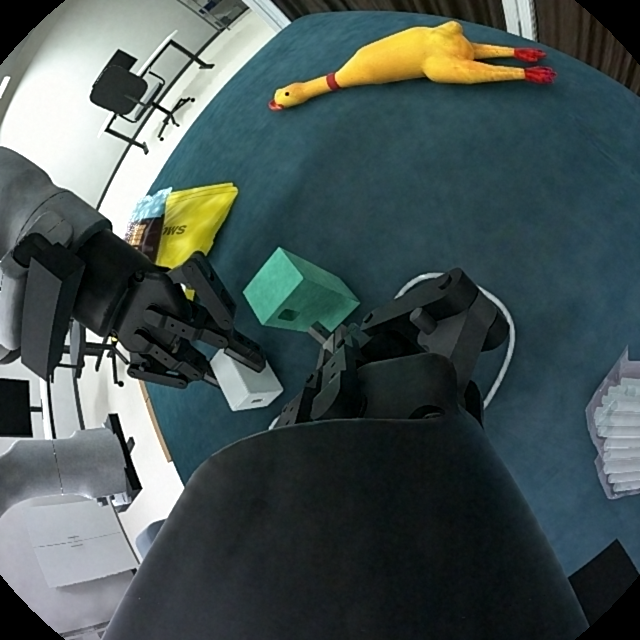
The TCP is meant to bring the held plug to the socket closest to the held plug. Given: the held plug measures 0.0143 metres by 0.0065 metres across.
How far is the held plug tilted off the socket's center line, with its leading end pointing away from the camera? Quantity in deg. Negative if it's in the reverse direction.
-22

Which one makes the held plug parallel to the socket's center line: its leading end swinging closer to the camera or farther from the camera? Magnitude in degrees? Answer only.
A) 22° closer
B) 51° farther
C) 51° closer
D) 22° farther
D

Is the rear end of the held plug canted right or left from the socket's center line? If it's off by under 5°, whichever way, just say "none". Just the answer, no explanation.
Right

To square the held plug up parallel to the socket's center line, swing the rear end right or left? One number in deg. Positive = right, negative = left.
-14

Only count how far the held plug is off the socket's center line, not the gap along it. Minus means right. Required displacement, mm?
7.6 mm

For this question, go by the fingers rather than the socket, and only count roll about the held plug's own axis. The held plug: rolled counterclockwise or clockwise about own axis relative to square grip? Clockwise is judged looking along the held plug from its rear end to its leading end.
Counterclockwise

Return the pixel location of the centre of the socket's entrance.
[289, 315]

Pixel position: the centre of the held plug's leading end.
[312, 325]

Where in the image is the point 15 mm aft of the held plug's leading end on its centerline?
[331, 342]

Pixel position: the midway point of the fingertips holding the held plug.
[344, 348]

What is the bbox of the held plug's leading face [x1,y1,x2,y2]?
[306, 320, 317, 331]

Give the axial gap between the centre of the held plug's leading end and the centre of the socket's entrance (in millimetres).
14.8 mm

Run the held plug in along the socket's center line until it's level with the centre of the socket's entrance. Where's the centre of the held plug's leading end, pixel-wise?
[299, 307]

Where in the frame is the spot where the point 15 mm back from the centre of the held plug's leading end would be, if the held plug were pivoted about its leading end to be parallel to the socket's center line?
[326, 345]
